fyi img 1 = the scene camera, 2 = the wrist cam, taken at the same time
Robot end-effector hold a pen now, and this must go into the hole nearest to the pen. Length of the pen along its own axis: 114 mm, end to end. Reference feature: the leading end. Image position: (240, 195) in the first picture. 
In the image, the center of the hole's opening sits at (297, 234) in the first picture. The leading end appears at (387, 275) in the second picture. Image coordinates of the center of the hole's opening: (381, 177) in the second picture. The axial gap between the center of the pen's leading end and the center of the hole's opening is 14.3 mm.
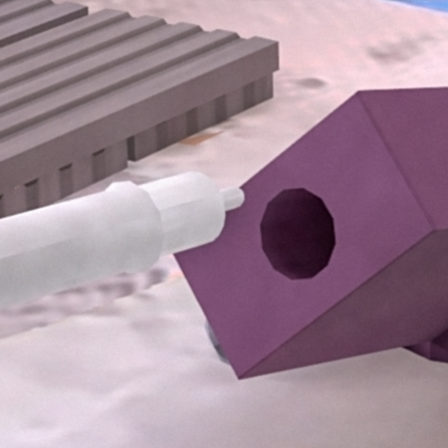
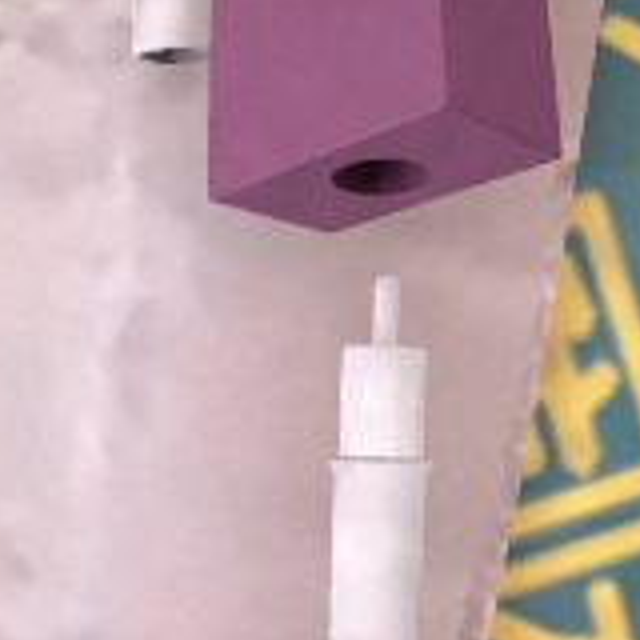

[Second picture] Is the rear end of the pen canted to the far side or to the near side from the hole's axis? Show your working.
If it were straight, the pen would be seen about 74° from end-on
It's seen about 82° from end-on
Its rear end leans 82 - 74 = 8° to the far side, so its leading end points to the near side
Answer: far side
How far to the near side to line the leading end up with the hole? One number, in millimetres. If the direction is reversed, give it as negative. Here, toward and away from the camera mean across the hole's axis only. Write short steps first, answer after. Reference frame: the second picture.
The second picture: leading end at (387, 275), hole at (381, 177)
The first picture: leading end at (240, 195), hole at (297, 234)
Let g be the gap along the axis, d the offset away from the second picture's camera, and s the offset to the right in the second picture
s ≈ 0.2 mm
In the second picture it looks 11.2 mm out along the axis: 0.93 g + 0.36 d = 11.2
In the first picture it looks -6.0 mm across the axis (down is positive): 0.96 d + 0.27 s = -6.0
Solving: g = 14.5 mm, d = -6.3 mm
Answer: -6.3
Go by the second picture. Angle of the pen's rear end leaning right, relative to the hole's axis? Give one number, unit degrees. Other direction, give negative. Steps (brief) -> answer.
Leading end at (387, 275)
30 mm back along its center line: (378, 539)
If it were straight, that would be at (397, 540)
The difference has a component of 19.7 px left
At about 8.96 px/mm, that's 19.7 / 8.96 = 2.2 mm
Its rear end leans asin(2.2 / 30) = 4° that way, so its leading end points right
Answer: -4
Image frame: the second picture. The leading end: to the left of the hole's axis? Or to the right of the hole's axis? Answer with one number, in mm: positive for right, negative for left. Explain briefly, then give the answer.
Leading end at (387, 275), hole at (381, 177)
Gap along the axis ≈ 14.3 mm
Pushed straight in, it lands at (382, 158)
Its miss has a component of 1.6 px right
Scale that way ≈ 8.33 px/mm
Offset = 1.6 / 8.33 = 0.2 mm
Answer: 0.2
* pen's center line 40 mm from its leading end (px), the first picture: (19, 258)
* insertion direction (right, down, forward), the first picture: [0.58, 0.02, 0.81]
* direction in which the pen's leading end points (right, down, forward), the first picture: [0.65, -0.12, 0.75]
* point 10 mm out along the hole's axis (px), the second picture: (384, 255)
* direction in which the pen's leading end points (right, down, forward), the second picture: [0.03, -1.00, 0.02]
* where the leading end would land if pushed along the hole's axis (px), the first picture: (303, 189)
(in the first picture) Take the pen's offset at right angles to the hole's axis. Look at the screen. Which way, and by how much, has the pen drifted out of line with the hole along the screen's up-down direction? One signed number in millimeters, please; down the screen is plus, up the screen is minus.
-6.0 mm
